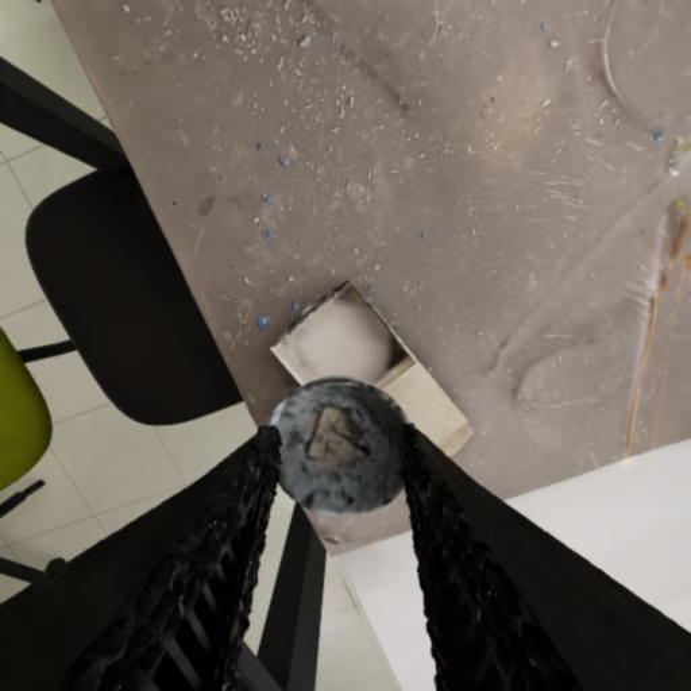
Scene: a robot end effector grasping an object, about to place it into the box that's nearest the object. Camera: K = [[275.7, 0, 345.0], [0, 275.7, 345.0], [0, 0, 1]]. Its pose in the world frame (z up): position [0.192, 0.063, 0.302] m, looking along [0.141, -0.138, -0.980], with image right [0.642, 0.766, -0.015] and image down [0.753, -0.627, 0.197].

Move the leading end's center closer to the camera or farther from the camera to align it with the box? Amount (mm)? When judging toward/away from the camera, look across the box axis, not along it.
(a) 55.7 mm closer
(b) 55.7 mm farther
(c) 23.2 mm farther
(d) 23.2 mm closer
d

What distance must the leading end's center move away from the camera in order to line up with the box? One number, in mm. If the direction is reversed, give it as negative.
-23.2

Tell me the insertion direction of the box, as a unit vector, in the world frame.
[0.00, 0.00, -1.00]

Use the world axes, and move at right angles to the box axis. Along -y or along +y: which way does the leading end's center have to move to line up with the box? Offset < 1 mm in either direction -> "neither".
+y

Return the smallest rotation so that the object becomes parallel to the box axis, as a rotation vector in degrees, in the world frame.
[4, 4, 0]

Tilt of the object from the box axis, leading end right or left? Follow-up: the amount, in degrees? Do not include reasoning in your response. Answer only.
0°

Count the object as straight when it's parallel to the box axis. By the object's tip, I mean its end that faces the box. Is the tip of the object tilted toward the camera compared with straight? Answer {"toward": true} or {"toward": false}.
{"toward": false}

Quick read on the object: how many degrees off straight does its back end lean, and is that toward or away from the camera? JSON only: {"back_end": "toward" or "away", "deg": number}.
{"back_end": "toward", "deg": 5}
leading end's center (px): [339, 434]
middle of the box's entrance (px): [344, 356]
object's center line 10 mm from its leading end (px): [339, 446]
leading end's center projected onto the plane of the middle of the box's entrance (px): [342, 400]
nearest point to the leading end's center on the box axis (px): [342, 377]
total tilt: 5°
